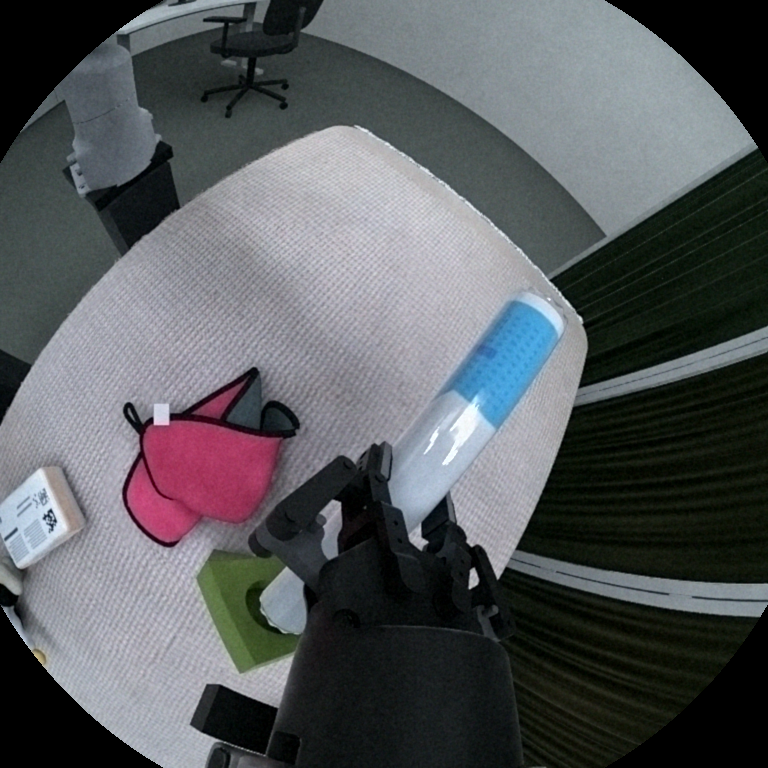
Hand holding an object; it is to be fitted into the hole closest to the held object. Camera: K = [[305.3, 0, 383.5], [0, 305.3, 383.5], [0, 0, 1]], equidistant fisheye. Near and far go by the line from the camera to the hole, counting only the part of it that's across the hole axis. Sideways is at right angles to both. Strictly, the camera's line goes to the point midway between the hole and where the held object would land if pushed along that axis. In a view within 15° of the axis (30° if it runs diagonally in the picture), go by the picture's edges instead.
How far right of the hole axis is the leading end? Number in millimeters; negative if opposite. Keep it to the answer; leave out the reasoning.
+8.0

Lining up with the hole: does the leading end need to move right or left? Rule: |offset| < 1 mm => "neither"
left

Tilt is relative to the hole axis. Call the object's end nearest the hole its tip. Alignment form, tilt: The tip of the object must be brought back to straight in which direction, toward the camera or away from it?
The tip must be brought back 8.0° away from the camera.

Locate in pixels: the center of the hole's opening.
(274, 606)

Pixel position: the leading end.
(284, 611)

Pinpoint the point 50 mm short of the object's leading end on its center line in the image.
(318, 578)

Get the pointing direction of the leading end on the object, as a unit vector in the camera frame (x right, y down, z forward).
[-0.63, 0.78, -0.01]

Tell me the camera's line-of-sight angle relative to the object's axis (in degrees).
46.2°

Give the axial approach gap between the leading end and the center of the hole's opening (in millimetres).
5.0 mm

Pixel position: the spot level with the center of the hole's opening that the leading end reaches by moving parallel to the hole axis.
(281, 613)

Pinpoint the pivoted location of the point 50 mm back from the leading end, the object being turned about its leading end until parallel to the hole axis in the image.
(316, 584)
